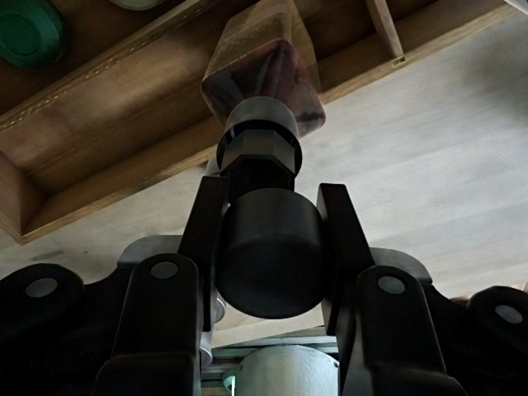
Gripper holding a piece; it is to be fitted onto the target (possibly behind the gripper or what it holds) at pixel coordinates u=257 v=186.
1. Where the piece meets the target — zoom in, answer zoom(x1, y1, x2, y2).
zoom(170, 120, 380, 330)
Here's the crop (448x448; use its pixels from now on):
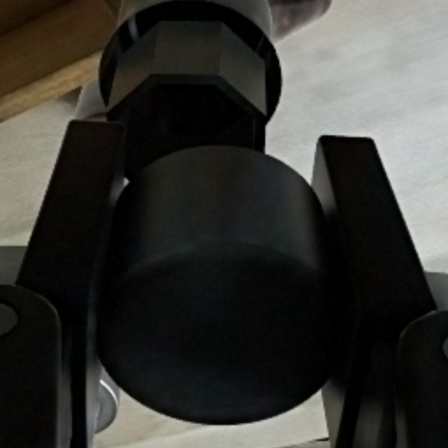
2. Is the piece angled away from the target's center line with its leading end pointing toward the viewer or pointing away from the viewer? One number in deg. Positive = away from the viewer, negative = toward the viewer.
2
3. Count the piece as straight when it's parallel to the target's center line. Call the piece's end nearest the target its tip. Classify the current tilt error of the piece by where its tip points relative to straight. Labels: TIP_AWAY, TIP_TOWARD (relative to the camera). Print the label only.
TIP_AWAY
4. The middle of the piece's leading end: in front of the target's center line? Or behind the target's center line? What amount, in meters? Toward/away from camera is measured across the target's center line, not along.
0.0047 m behind
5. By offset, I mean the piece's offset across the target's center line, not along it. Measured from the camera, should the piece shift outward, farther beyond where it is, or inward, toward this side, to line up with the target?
Inward
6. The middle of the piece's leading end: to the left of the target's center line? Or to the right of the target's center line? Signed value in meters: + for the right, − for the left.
0.0048
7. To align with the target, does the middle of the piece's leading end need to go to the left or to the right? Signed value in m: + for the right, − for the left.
-0.0048
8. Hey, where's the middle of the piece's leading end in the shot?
x=218, y=235
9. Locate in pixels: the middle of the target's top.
x=186, y=142
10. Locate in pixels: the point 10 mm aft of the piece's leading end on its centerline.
x=218, y=292
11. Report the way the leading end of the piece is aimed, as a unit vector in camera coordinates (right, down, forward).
[0.02, -0.57, 0.82]
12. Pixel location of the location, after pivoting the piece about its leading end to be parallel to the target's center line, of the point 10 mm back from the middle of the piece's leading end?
x=216, y=294
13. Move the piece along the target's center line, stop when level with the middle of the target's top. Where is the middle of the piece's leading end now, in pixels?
x=220, y=172
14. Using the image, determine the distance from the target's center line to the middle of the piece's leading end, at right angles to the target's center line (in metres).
0.0067
